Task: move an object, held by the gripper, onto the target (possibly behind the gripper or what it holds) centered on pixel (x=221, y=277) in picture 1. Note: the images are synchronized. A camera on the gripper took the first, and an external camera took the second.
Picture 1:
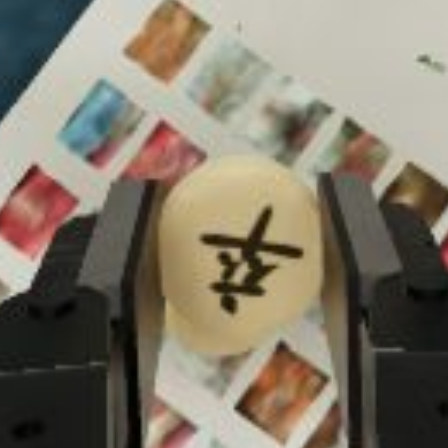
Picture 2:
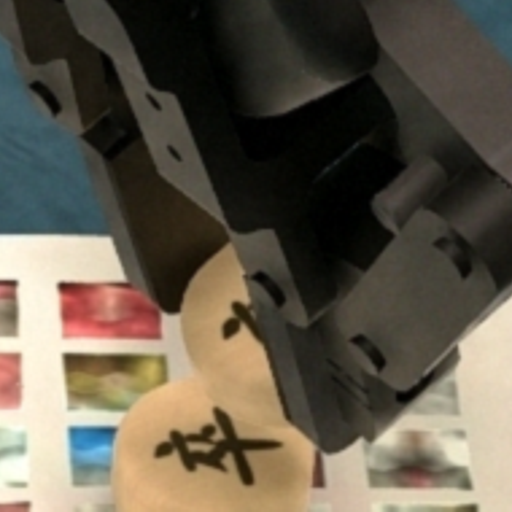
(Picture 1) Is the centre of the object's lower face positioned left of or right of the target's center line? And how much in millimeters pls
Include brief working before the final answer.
Leading end at (240, 233), target at (221, 277)
Gap along the axis ≈ 15.3 mm
Pushed straight on, it lands at (242, 226)
Its miss has a component of 20.6 px right
Scale that way ≈ 6.05 px/mm
Offset = 20.6 / 6.05 = 3.4 mm
So: 3.4 mm right

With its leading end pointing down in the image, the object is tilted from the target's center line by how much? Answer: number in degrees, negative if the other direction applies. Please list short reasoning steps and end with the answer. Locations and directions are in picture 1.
Leading end at (240, 233)
10 mm back along its center line: (241, 259)
If it were straight, that would be at (239, 238)
The difference has a component of 21.7 px down in the image
At about 7.22 px/mm, that's 21.7 / 7.22 = 3.0 mm
Its tail end leans asin(3.0 / 10) = 17° that way, so its leading end points up in the image
So: -17

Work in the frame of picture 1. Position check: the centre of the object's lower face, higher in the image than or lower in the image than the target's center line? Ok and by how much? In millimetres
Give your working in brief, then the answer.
Leading end at (240, 233), target at (221, 277)
Gap along the axis ≈ 15.3 mm
Pushed straight on, it lands at (242, 226)
Its miss has a component of 51.0 px up in the image
Scale that way ≈ 6.23 px/mm
Offset = 51.0 / 6.23 = 8.2 mm
So: 8.2 mm higher
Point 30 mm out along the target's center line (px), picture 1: (214, 302)
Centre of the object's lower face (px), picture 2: (291, 346)
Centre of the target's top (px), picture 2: (215, 441)
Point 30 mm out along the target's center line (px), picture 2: (232, 273)
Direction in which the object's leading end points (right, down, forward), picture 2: [0.09, 0.57, 0.81]
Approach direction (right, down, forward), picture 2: [-0.12, 0.74, 0.67]
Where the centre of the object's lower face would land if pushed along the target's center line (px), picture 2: (282, 430)

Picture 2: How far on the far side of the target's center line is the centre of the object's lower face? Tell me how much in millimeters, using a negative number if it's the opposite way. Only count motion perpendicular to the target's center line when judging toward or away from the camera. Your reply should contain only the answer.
3.2
